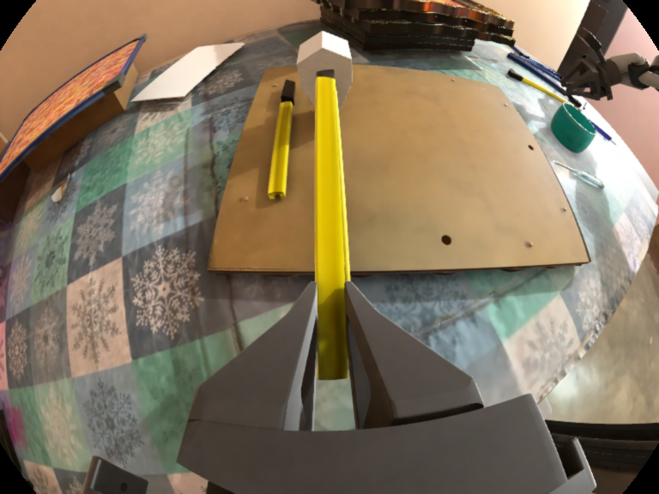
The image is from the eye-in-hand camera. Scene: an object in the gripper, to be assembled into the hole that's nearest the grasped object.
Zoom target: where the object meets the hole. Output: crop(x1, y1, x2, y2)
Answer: crop(270, 20, 380, 130)
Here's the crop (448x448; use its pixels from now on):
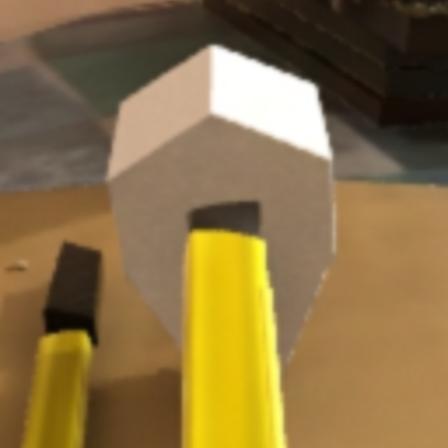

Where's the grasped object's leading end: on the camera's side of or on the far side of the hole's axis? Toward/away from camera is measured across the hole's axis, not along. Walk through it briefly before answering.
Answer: Leading end at (225, 246), hole at (225, 220)
Gap along the axis ≈ 26.8 mm
Pushed straight in, it lands at (223, 184)
Its miss has a component of 36.3 px towards the camera
Scale that way ≈ 4.36 px/mm
Offset = 36.3 / 4.36 = 8.3 mm
Answer: camera's side

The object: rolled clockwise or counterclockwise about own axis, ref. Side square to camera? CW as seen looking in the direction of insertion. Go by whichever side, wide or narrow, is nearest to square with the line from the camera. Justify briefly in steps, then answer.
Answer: Across its leading end, its midline runs from (187, 242) to (262, 251)
Square to the camera, that would run from (186, 247) to (263, 245)
So it's rolled about 12° clockwise
Answer: clockwise

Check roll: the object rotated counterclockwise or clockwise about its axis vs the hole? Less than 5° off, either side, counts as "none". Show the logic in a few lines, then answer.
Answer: Across its leading end, its midline runs from (187, 242) to (262, 251)
Matched to the hole, that would run from (186, 250) to (263, 243)
So it's rolled about 16° clockwise
Answer: clockwise

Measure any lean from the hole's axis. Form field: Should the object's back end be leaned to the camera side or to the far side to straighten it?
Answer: The back end should be leaned 9° to the camera side.

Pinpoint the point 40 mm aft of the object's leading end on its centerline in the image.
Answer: (229, 405)

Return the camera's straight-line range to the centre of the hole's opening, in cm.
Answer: 22.2 cm

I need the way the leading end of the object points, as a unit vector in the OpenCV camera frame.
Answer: [-0.02, -0.96, 0.28]

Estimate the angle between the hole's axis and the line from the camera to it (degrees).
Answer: 27°

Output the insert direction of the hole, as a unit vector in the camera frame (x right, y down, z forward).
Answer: [-0.02, -0.90, 0.43]

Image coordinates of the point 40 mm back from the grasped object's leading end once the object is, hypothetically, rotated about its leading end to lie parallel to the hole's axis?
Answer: (227, 373)
